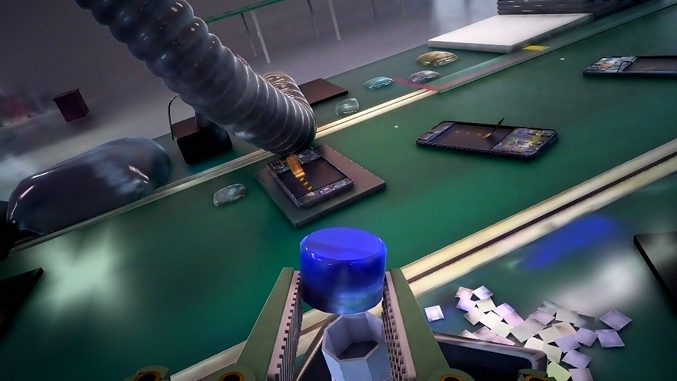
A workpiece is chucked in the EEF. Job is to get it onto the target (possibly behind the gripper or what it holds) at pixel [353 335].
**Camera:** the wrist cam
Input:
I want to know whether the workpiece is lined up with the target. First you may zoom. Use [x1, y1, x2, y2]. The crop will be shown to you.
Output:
[250, 181, 450, 381]
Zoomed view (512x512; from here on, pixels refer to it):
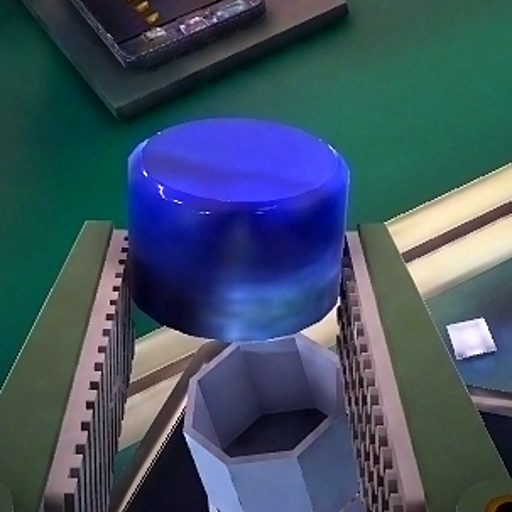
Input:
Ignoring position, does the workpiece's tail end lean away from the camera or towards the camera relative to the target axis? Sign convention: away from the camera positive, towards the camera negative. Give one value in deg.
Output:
7
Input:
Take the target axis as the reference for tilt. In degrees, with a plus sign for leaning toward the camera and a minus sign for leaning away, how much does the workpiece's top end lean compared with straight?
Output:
-7°
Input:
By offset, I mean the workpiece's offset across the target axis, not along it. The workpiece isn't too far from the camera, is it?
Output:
Yes, it is.
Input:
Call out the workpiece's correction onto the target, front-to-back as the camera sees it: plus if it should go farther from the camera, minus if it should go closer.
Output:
-4 mm
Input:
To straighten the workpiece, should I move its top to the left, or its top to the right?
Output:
Top to the left
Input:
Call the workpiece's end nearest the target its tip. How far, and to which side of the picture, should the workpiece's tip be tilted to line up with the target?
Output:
18° to the right
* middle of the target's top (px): (264, 394)
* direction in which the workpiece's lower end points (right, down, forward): [-0.03, 0.95, 0.31]
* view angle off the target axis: 45°
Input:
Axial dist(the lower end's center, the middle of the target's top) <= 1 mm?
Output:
no
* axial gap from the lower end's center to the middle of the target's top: 21 mm
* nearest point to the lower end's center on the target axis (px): (233, 299)
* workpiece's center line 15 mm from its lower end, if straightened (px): (209, 206)
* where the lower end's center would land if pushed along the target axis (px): (263, 374)
